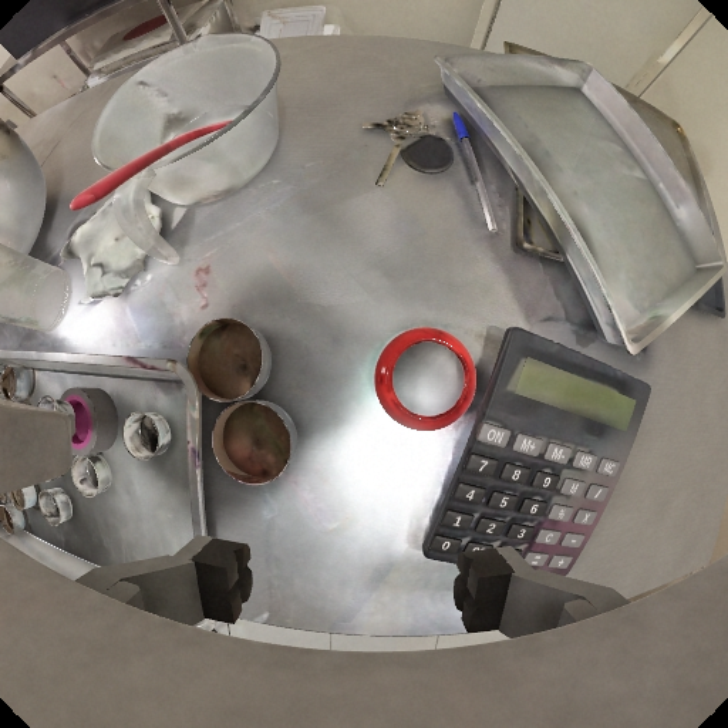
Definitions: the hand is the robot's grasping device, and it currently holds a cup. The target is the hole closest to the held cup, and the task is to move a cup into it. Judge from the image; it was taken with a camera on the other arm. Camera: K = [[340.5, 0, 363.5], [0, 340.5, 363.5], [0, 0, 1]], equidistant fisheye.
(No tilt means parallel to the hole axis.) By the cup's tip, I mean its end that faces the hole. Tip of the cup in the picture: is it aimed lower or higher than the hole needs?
lower
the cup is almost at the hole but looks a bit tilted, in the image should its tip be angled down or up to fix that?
its tip should be angled up.
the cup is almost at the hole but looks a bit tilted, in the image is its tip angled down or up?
its tip is angled down.
